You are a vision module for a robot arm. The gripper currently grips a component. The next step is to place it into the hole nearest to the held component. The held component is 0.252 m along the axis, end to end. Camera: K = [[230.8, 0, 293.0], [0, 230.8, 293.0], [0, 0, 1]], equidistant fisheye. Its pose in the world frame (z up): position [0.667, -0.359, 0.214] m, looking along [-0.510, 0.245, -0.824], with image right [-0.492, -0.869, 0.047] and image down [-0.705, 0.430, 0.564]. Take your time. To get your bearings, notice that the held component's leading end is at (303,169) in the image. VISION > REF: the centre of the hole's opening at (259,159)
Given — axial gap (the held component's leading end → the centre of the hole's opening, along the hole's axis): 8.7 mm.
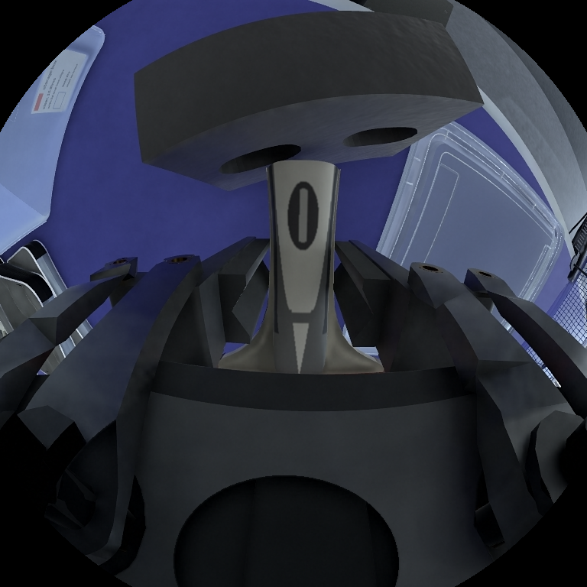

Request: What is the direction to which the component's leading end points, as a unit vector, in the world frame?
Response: [0.76, -0.48, -0.43]
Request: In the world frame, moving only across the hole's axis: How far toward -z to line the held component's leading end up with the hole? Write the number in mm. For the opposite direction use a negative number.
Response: -5.4
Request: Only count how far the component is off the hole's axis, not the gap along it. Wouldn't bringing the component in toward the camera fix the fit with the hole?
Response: Yes
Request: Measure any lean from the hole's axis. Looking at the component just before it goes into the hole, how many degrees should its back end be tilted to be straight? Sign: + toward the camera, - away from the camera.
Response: -10°
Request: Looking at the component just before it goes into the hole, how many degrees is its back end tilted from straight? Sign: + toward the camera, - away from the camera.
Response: +10°
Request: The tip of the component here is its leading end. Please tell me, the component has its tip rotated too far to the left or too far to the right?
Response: Too far to the right.
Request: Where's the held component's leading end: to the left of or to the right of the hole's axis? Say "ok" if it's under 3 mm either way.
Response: right
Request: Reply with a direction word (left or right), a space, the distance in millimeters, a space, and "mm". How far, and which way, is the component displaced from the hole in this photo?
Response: right 18.5 mm
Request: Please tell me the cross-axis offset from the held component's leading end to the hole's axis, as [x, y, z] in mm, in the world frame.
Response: [6.5, 17.3, 5.4]
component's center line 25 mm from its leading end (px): (302,218)
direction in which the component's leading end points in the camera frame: [0.02, -0.99, -0.15]
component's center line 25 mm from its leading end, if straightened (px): (316,217)
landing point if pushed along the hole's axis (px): (298,152)
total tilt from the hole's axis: 18°
